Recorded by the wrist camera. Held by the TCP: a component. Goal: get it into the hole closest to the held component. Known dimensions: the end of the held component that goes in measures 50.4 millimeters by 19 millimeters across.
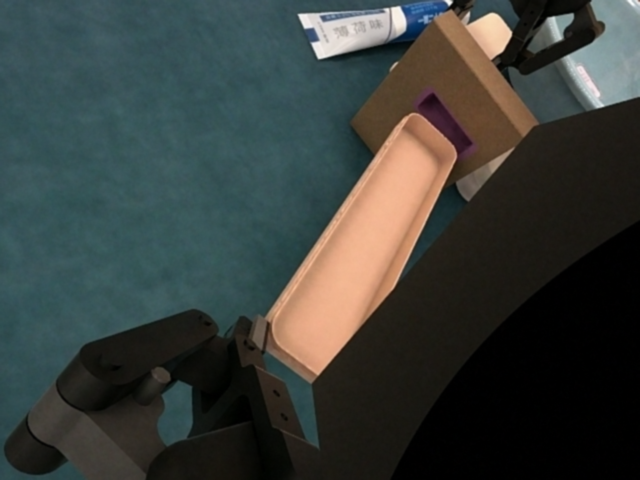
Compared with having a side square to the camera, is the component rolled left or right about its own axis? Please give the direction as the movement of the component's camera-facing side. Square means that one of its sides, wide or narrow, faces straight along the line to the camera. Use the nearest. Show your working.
Across its leading end, its midline runs from (411, 119) to (446, 151)
Square to the camera, that would run from (408, 124) to (451, 147)
So it's rolled about 17° right
Answer: right
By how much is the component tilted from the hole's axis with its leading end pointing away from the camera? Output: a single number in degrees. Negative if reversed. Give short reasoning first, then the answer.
Leading end at (429, 135)
50 mm back along its center line: (406, 175)
If it were straight, that would be at (390, 165)
The difference has a component of 5.3 px toward the camera
At about 1.02 px/mm, that's 5.3 / 1.02 = 5.2 mm
Its tail end leans asin(5.2 / 50) = 6° that way, so its leading end points away from the camera
Answer: 6
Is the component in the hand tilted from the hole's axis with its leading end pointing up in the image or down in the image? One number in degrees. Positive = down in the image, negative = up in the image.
-14
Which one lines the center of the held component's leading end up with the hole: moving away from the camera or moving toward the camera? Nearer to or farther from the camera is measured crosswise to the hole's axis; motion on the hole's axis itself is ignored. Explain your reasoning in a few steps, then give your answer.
Leading end at (429, 135), hole at (444, 125)
Gap along the axis ≈ 15.2 mm
Pushed straight in, it lands at (440, 127)
Its miss has a component of 4.6 px away from the camera
Scale that way ≈ 1.1 px/mm
Offset = 4.6 / 1.1 = 4.2 mm
Answer: toward
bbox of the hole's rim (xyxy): [416, 91, 473, 157]
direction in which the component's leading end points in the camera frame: [0.48, -0.70, 0.53]
